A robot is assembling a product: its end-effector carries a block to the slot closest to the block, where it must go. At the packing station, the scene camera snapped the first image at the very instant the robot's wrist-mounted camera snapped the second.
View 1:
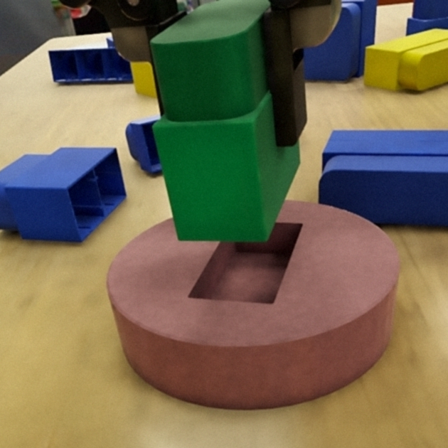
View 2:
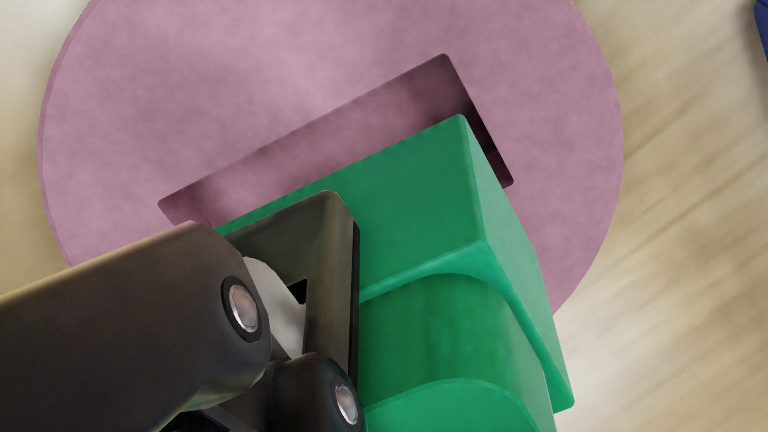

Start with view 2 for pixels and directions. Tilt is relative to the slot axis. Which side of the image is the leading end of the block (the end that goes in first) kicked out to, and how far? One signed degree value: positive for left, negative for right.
-3°
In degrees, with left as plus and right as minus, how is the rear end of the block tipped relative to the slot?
+3°
